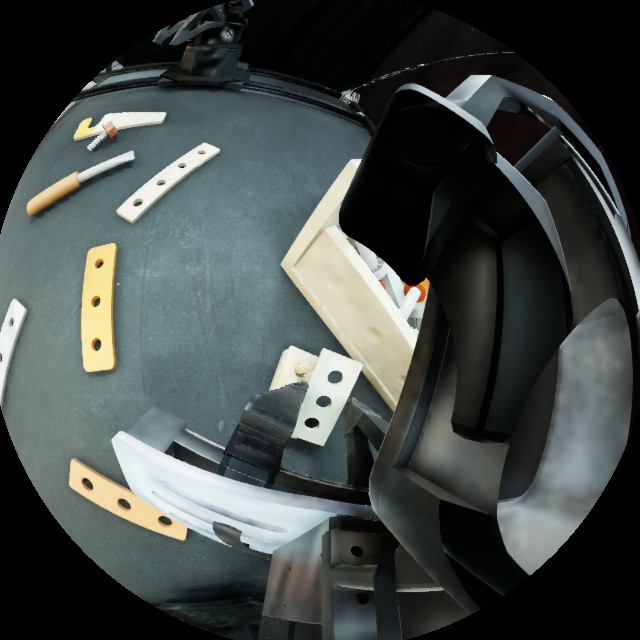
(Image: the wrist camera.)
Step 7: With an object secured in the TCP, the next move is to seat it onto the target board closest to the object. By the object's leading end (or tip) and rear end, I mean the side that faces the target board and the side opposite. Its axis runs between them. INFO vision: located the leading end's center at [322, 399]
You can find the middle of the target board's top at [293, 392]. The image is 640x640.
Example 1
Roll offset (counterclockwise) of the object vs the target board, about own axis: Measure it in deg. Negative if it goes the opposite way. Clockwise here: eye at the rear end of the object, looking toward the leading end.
+1.7
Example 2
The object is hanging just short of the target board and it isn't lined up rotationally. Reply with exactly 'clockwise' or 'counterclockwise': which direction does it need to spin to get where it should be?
clockwise
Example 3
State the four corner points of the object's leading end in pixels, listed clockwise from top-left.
[322, 347], [362, 363], [323, 443], [285, 431]
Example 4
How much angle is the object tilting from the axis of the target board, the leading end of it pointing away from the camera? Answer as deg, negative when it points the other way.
+21.5
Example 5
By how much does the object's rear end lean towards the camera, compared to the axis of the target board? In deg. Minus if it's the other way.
+21.5
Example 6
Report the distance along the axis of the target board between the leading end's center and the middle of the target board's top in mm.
21.1 mm
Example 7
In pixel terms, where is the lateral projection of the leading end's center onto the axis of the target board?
[303, 393]
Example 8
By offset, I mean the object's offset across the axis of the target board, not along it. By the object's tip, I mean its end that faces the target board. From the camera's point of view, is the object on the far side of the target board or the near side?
The far side
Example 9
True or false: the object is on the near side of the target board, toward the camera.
False
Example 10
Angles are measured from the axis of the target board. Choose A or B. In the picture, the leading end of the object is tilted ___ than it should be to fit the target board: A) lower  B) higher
B
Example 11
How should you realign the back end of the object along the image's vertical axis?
Tilt it up
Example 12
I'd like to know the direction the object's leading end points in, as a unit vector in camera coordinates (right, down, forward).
[-0.05, -0.07, 1.00]
